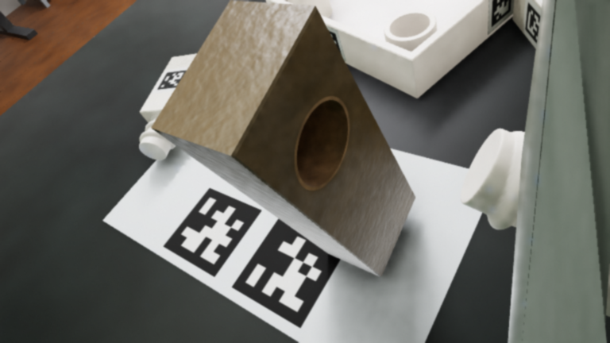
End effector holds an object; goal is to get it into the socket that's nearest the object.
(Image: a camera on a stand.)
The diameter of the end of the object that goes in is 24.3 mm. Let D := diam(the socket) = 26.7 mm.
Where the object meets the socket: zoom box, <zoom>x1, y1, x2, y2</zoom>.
<zoom>250, 0, 580, 330</zoom>
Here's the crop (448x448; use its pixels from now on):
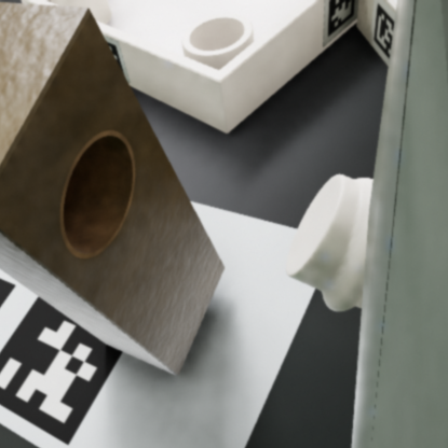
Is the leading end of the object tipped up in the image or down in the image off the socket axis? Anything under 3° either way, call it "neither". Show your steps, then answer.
Leading end at (312, 225)
10 mm back along its center line: (367, 248)
If it were straight, that would be at (374, 240)
The difference has a component of 9.0 px down in the image
At about 5.95 px/mm, that's 9.0 / 5.95 = 1.5 mm
Its rear end leans asin(1.5 / 10) = 9° that way, so its leading end points up in the image
=> Up
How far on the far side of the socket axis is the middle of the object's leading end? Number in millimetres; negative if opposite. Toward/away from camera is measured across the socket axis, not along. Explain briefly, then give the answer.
Leading end at (312, 225), socket at (100, 195)
Gap along the axis ≈ 44.4 mm
Pushed straight in, it lands at (102, 172)
Its miss has a component of 4.1 px closer to the camera
Scale that way ≈ 2.38 px/mm
Offset = 4.1 / 2.38 = 1.7 mm
=> -1.7
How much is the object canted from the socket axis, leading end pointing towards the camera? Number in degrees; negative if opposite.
+24
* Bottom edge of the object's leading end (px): (287, 275)
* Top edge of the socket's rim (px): (116, 136)
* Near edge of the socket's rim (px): (67, 188)
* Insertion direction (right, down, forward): [-0.80, -0.27, 0.54]
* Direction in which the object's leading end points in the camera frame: [-0.90, -0.41, 0.14]
